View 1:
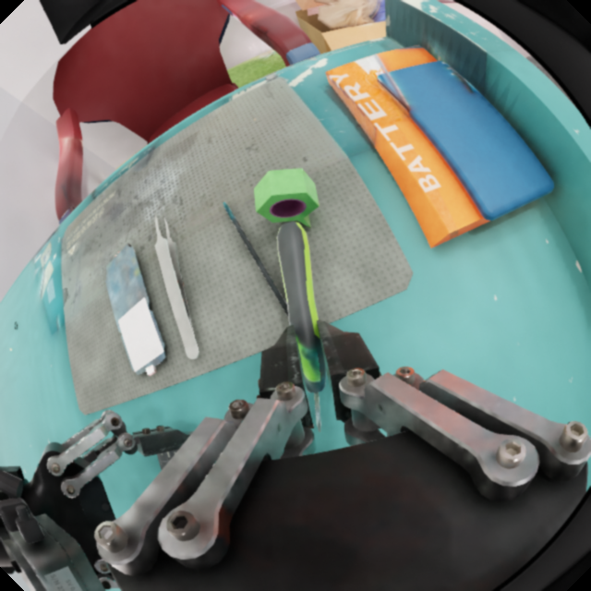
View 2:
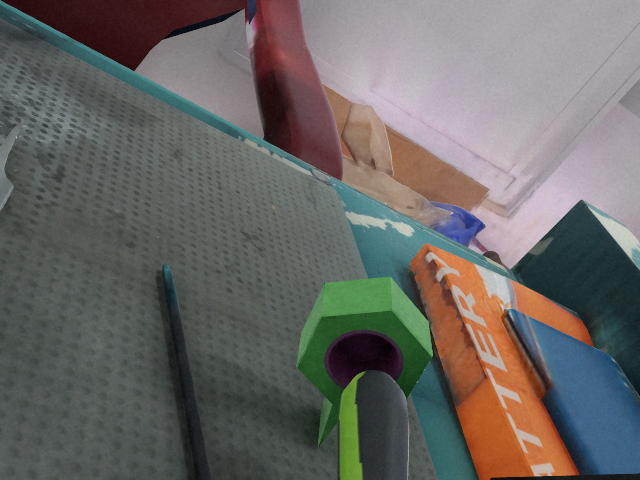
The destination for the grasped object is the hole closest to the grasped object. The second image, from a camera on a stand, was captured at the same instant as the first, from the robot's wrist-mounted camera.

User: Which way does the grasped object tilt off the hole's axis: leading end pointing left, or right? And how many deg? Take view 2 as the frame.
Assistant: 0°
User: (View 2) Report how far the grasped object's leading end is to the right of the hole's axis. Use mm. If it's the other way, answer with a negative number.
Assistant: 2.5
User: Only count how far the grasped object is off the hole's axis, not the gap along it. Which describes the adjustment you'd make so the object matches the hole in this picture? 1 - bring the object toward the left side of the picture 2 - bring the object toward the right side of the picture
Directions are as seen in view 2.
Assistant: 1
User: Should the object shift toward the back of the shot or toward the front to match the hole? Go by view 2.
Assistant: Toward the back
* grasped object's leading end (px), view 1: (290, 225)
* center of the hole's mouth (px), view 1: (287, 208)
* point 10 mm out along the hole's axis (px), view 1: (290, 223)
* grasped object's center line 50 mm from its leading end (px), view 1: (302, 311)
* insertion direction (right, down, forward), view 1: [-0.13, -0.97, 0.21]
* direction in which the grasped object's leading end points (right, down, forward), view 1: [-0.14, -0.97, 0.20]
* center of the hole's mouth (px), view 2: (363, 362)
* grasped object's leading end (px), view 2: (373, 385)
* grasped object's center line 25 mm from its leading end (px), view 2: (374, 455)
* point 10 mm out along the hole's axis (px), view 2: (363, 385)
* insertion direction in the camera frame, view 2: [0.06, -0.46, 0.89]
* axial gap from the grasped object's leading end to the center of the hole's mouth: 13.1 mm
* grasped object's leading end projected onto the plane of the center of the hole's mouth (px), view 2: (372, 355)
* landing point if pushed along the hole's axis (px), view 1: (287, 205)
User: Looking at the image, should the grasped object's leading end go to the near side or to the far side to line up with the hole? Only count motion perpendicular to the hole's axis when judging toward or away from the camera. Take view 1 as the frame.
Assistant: far side
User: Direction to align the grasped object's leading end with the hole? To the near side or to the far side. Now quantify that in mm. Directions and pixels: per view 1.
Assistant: far side, 3.5 mm
